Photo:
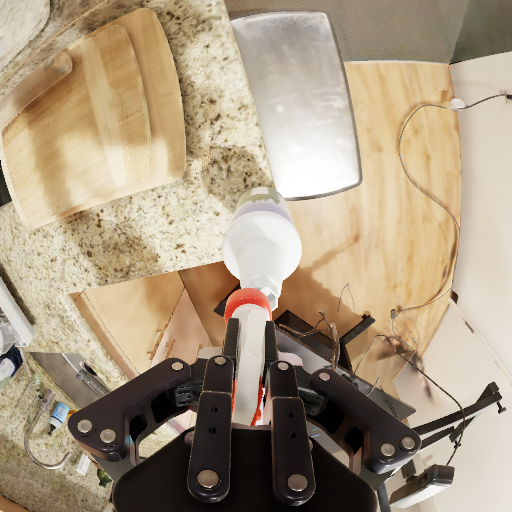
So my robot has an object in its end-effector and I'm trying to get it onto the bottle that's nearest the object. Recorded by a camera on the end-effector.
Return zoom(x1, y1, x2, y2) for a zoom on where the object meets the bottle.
zoom(140, 200, 350, 410)
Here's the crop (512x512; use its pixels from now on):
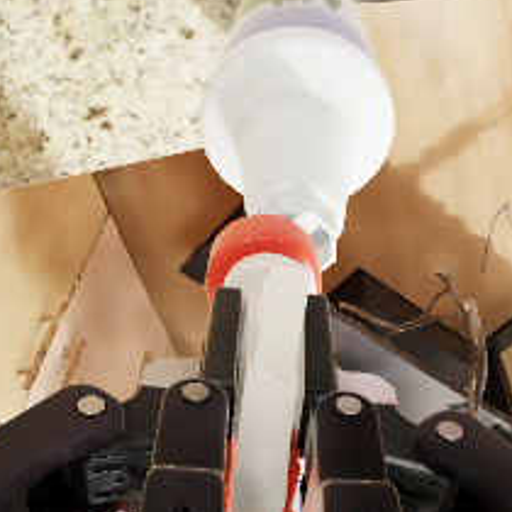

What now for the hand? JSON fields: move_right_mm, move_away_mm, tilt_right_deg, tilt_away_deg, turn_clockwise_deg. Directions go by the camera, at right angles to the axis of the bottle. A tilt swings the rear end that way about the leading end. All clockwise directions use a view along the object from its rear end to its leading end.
{"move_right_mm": 9.2, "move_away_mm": -1.8, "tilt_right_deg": -3, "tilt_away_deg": 11, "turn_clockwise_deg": 0}
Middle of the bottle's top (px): [294, 247]
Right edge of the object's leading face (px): [318, 265]
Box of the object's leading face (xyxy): [209, 213, 318, 310]
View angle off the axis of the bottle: 37°
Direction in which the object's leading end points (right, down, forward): [-0.03, -0.26, 0.97]
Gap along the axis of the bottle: 0.67 cm
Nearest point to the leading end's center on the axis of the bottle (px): [294, 260]
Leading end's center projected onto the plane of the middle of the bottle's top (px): [264, 250]
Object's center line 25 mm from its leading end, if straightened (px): [259, 320]
